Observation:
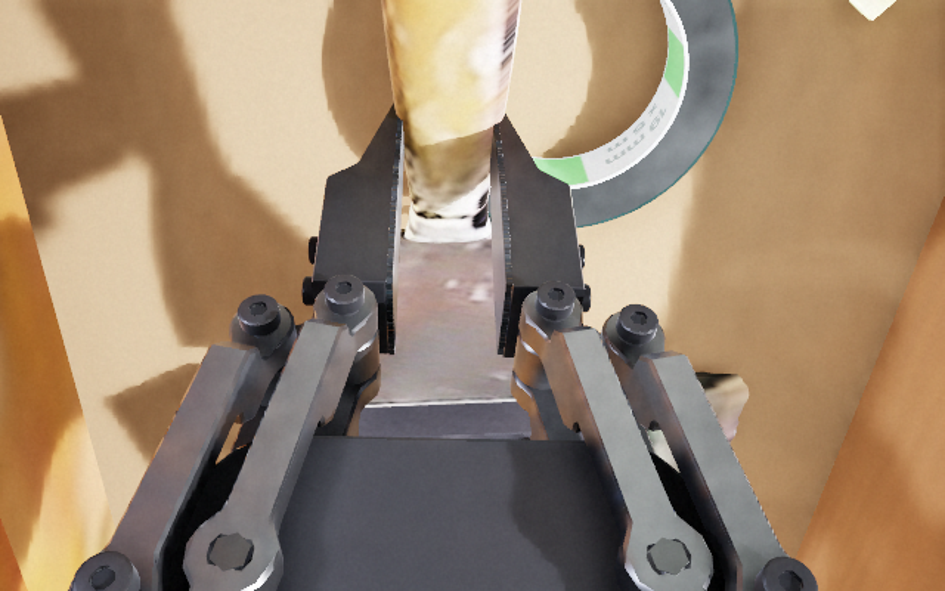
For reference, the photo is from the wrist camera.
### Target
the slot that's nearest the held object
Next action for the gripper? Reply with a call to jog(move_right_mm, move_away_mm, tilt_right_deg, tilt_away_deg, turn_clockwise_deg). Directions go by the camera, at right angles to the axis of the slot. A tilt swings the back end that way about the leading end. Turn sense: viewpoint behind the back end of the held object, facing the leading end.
jog(3.5, -2.4, 1, 1, 0)

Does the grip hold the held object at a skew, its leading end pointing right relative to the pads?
yes
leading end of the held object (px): [444, 403]
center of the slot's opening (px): [454, 440]
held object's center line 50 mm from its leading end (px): [444, 301]
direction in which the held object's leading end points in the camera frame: [-0.02, 0.66, 0.75]
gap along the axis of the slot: 17.6 mm
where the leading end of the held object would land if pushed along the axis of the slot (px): [444, 434]
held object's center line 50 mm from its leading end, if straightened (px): [447, 298]
